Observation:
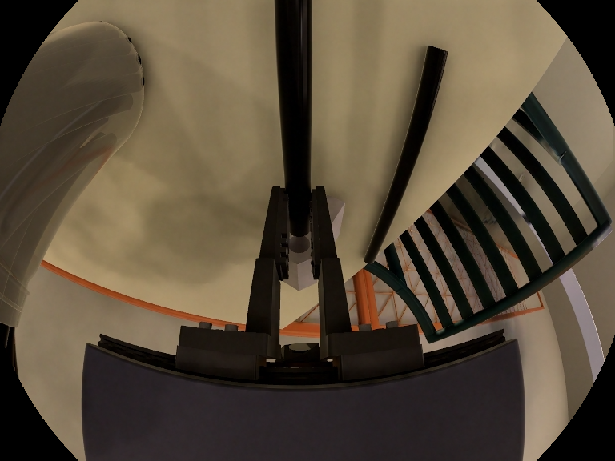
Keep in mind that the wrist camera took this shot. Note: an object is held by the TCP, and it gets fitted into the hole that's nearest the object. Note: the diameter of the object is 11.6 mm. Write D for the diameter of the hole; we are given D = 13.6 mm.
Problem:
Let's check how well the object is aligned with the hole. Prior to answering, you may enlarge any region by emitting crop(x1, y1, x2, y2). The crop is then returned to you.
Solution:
crop(200, 130, 360, 290)
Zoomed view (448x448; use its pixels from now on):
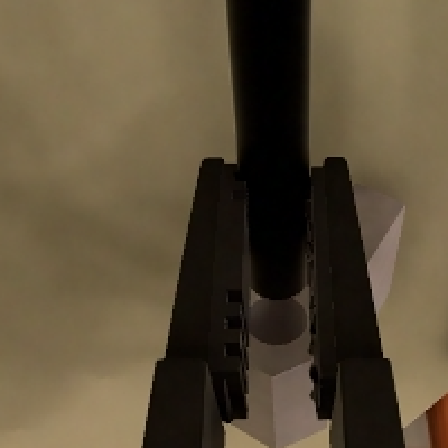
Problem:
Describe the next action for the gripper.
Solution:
Move the object 4.1 mm to the far side. Then guide it straight in.
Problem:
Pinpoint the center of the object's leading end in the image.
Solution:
(278, 276)
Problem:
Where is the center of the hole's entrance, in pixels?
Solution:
(276, 319)
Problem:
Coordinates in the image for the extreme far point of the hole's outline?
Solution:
(276, 294)
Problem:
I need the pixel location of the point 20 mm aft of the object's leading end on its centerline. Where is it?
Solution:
(274, 197)
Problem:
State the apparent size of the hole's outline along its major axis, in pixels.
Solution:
61
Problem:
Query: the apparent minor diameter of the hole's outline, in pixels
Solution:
50
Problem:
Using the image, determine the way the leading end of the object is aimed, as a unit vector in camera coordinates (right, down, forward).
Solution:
[0.00, 0.65, 0.76]
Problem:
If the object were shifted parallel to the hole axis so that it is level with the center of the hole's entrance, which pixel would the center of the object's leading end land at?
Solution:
(279, 335)
